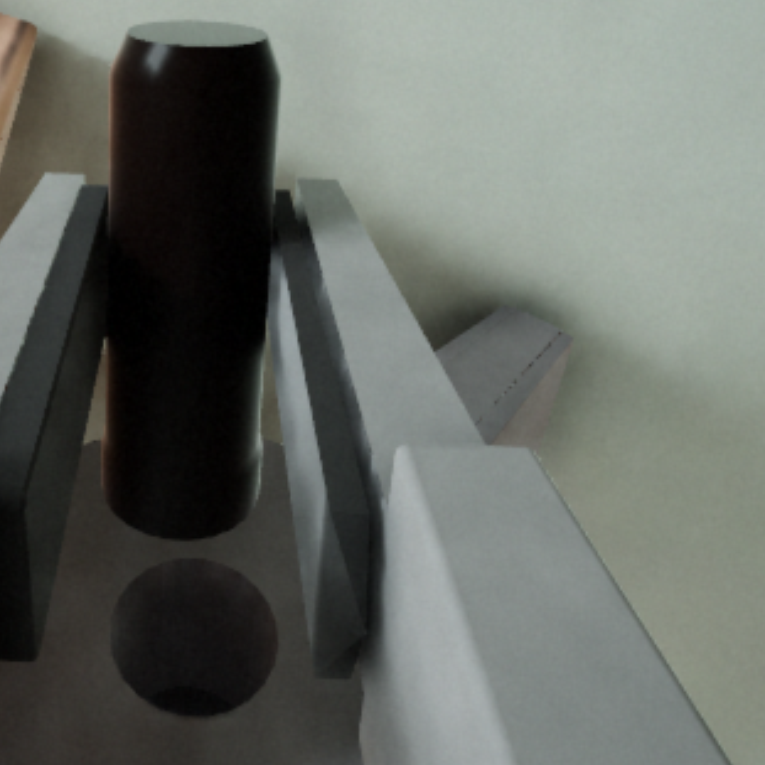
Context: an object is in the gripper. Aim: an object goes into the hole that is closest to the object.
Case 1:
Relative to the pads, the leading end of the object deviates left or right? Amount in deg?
Left, 1°
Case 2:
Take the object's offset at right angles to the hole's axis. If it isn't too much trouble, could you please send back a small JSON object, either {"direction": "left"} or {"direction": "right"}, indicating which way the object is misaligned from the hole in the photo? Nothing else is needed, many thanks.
{"direction": "left"}
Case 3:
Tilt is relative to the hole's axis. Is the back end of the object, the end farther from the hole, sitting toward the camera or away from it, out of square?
Away from it
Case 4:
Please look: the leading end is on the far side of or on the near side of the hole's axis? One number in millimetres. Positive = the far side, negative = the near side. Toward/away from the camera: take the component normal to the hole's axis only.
0.1
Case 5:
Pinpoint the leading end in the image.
[180, 482]
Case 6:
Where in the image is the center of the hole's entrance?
[193, 630]
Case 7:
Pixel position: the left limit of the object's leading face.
[102, 477]
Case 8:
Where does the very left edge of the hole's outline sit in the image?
[109, 624]
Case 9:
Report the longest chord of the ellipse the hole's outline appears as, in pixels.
171 px
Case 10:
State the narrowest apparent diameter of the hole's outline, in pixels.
158 px
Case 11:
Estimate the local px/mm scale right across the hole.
8.5
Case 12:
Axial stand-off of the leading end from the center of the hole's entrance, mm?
24.3 mm
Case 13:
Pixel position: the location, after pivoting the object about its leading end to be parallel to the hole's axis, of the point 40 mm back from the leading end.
[192, 133]
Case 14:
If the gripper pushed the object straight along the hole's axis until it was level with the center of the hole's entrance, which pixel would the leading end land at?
[175, 628]
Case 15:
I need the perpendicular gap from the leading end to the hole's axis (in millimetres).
2.2 mm
